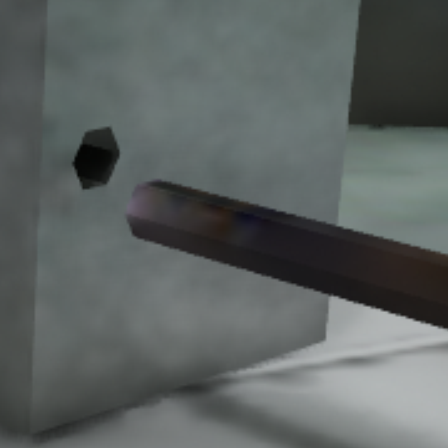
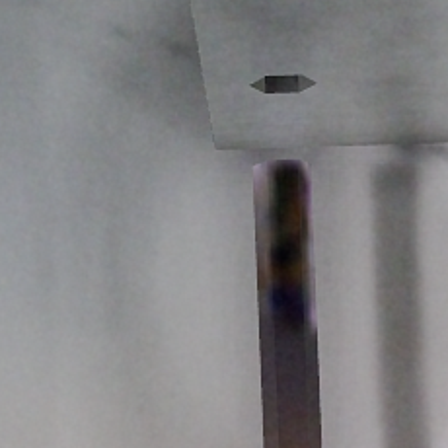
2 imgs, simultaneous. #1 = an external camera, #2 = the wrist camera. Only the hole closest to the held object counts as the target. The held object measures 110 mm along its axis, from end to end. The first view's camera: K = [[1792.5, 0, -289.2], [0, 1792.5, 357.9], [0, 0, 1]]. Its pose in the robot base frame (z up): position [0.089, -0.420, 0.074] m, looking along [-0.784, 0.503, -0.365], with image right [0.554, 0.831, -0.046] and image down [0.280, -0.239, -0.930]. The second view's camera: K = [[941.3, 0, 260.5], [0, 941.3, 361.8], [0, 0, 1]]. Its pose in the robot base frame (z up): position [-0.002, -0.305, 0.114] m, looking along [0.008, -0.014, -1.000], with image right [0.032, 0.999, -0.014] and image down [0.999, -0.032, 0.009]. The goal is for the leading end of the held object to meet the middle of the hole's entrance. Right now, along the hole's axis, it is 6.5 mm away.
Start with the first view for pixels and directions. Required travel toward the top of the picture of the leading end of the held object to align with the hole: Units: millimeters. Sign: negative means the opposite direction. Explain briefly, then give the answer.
Leading end at [145, 208], hole at [96, 158]
Gap along the axis ≈ 6.5 mm
Pushed straight in, it lands at [93, 192]
Its miss has a component of 34.4 px toward the bottom of the picture
Scale that way ≈ 10.98 px/mm
Offset = 34.4 / 10.98 = 3.1 mm
Answer: 3.1
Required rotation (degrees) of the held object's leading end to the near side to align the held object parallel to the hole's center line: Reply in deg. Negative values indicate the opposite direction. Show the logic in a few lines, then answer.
If it were straight, the held object would be seen about 49° from end-on
It's seen about 50° from end-on
Its back end leans 50 - 49 = 1° to the far side, so its leading end points to the near side
Answer: -1
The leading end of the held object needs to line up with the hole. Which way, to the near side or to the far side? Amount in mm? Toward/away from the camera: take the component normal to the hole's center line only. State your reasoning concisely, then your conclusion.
The first view: leading end at [145, 208], hole at [96, 158]
The second view: leading end at [281, 164], hole at [283, 84]
Let g be the gap along the axis, d the offset away from the first view's camera, and s the offset downward in the first view
s ≈ 3.1 mm
In the first view it looks 5.4 mm out along the axis: 0.74 g + 0.68 d - 0.01 s = 5.4
In the second view it looks -0.4 mm across the axis (right is positive): 0.92 d - 0.39 s = -0.4
Solving: g = 6.5 mm, d = 0.9 mm
Answer: 0.9 mm to the near side
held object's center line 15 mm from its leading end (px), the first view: [280, 245]
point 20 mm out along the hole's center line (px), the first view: [270, 204]
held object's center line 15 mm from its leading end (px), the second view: [287, 326]
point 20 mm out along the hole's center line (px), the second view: [290, 308]
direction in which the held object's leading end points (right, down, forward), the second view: [-0.04, -1.00, 0.00]
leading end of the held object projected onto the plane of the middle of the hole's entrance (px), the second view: [279, 94]
